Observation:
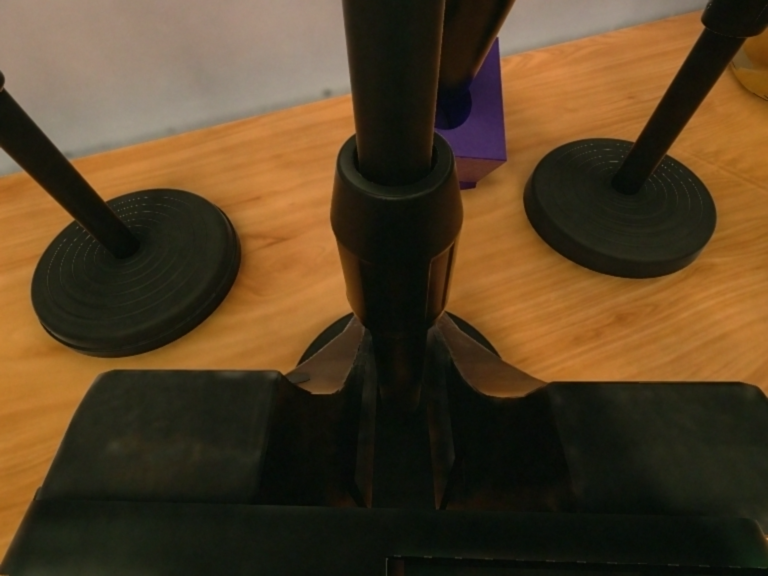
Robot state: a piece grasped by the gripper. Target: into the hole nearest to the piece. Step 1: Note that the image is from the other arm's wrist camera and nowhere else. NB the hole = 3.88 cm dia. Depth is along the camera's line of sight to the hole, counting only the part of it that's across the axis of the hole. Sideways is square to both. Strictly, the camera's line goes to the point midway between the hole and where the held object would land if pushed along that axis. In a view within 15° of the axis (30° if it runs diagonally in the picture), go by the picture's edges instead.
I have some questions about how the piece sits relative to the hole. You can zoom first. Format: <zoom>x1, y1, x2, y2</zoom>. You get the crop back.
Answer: <zoom>350, 0, 530, 180</zoom>
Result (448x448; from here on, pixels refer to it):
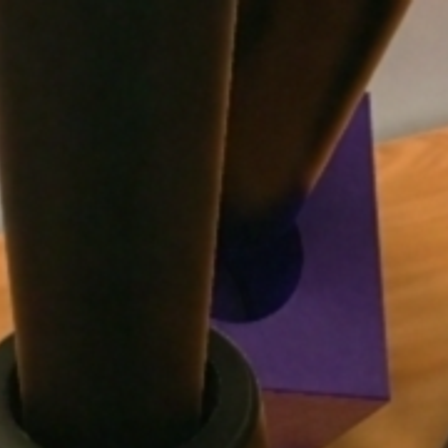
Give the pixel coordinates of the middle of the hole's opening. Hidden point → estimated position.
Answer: (227, 241)
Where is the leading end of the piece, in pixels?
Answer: (226, 181)
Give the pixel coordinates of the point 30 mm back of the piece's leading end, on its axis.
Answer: (272, 68)
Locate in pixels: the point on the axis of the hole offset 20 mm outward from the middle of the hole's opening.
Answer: (266, 188)
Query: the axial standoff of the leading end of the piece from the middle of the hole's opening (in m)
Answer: 0.009 m
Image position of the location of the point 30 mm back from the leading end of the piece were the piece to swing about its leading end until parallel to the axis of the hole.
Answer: (290, 84)
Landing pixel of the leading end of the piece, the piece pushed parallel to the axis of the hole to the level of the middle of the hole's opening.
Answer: (210, 205)
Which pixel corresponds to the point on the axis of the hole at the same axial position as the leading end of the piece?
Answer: (243, 219)
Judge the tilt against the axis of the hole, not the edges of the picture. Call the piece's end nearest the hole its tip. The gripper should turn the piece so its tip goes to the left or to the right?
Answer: So the tip goes to the left.
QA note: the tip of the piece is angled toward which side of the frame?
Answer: Right
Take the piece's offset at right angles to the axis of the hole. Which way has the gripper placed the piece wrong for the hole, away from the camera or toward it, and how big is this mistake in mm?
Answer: Away from the camera, 5 mm.
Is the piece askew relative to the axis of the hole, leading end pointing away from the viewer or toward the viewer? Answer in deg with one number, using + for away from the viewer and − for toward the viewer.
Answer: 0
